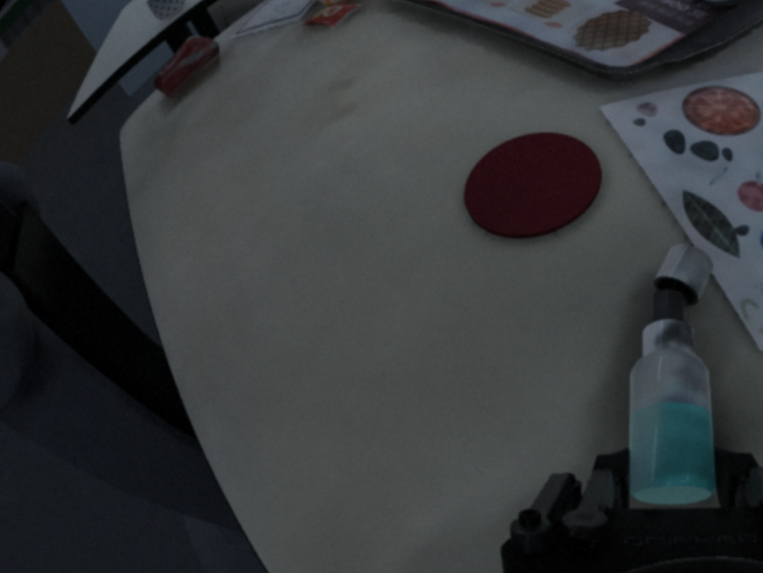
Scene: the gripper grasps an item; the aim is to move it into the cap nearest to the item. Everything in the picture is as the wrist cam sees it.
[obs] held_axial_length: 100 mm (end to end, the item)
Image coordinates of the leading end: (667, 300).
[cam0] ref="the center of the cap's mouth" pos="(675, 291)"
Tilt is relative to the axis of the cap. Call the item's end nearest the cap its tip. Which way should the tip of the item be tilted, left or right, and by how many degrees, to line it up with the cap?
Right, 22 degrees

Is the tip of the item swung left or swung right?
It's swung left.

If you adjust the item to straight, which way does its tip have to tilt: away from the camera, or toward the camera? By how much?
Toward the camera, 13 degrees

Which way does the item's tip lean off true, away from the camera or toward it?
Away

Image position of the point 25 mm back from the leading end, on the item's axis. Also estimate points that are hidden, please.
(668, 342)

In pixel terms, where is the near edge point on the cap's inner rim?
(680, 282)

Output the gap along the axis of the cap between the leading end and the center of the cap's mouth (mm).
6.9 mm

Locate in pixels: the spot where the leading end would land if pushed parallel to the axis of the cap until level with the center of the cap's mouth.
(672, 290)

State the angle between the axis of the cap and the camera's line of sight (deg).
62°

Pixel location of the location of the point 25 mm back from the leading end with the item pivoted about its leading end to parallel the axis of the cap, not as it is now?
(647, 341)
